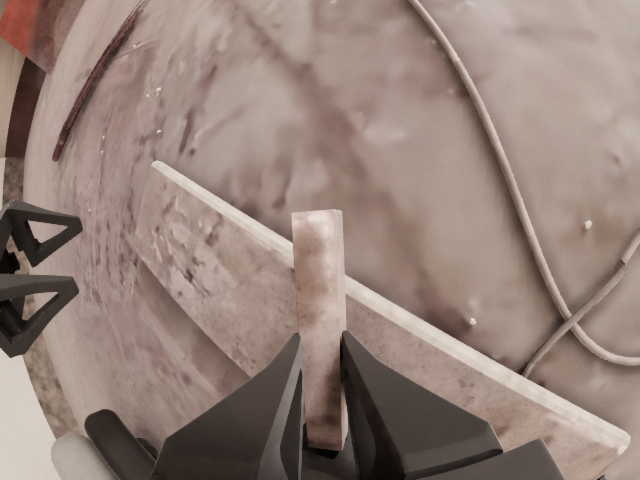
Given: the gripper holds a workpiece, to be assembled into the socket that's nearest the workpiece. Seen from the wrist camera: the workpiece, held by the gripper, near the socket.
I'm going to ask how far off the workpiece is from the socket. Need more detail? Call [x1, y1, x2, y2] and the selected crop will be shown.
[240, 330, 390, 480]
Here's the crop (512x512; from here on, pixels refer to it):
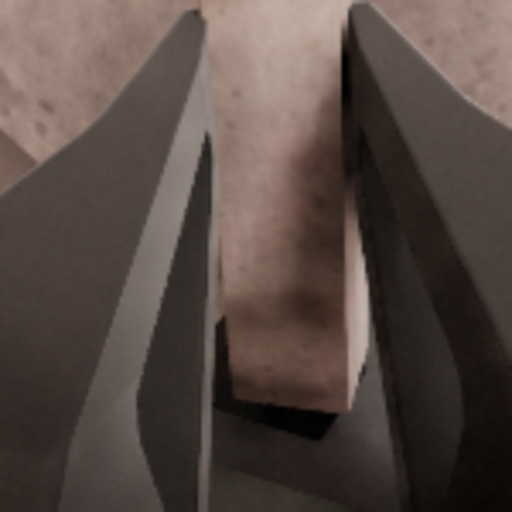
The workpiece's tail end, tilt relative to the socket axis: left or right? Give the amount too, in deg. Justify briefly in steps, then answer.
Leading end at (303, 373)
50 mm back along its center line: (288, 73)
If it were straight, that would be at (298, 74)
The difference has a component of 9.6 px left
At about 8.37 px/mm, that's 9.6 / 8.37 = 1.1 mm
Its tail end leans asin(1.1 / 50) = 1° that way, so its leading end points right
Answer: Left, 1°
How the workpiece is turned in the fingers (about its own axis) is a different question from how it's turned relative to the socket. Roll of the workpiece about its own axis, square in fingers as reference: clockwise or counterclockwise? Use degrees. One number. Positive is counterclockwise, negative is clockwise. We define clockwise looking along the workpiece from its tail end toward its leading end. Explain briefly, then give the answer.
Across its leading end, its midline runs from (248, 366) to (359, 379)
Square in the fingers, that would run from (246, 375) to (359, 369)
So it's rolled about 15° clockwise
Answer: -15
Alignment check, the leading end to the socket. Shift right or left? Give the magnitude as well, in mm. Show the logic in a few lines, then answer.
Leading end at (303, 373), socket at (288, 387)
Gap along the axis ≈ 1.9 mm
Pushed straight in, it lands at (303, 382)
Its miss has a component of 15.0 px right
Scale that way ≈ 7.1 px/mm
Offset = 15.0 / 7.1 = 2.1 mm
Answer: Left, 2.1 mm
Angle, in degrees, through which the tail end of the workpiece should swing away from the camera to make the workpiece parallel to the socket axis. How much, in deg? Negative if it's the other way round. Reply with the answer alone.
0
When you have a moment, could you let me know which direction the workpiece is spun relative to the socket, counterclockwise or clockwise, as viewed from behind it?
Counterclockwise
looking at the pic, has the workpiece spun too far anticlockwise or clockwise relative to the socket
anticlockwise
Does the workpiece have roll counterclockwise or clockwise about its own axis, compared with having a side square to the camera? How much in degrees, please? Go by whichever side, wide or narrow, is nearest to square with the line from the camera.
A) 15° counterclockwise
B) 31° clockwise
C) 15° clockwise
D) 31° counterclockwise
C
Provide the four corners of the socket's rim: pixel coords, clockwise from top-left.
(260, 338), (368, 367), (319, 442), (204, 404)
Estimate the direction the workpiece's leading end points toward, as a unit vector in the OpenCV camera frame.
[0.05, 1.00, 0.06]
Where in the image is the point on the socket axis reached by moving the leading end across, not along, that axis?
(288, 378)
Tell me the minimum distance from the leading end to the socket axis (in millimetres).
2.4 mm
